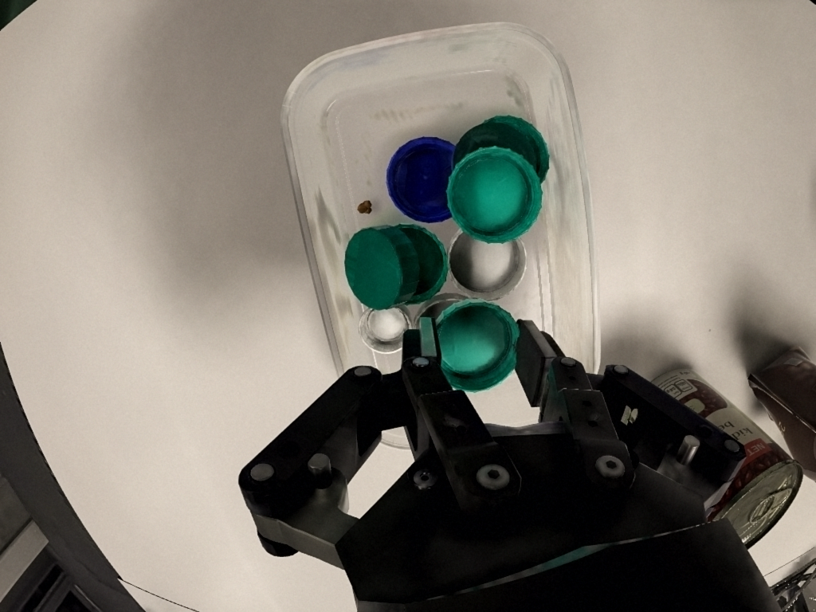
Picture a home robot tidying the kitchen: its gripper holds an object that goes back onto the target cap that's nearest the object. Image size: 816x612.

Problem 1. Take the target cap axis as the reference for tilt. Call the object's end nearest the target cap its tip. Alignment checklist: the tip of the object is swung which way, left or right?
left
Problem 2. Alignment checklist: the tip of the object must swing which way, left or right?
right
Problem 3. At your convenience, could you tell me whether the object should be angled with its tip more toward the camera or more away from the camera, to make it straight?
Toward
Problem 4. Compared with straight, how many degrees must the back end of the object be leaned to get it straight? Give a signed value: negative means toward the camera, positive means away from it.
+4°
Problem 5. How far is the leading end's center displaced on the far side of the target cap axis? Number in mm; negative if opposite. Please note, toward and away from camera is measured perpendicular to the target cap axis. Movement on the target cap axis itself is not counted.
-3.7
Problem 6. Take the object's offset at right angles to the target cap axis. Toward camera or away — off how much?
3.7 mm toward the camera.
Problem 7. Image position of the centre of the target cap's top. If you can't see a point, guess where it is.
(450, 335)
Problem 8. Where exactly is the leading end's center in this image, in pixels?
(472, 340)
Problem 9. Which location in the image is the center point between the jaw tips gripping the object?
(473, 340)
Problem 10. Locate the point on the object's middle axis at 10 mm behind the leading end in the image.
(475, 347)
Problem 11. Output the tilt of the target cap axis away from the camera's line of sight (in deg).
22°
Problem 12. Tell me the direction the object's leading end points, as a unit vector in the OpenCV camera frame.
[0.00, -0.23, 0.97]
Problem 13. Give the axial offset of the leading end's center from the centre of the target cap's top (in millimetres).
20.6 mm
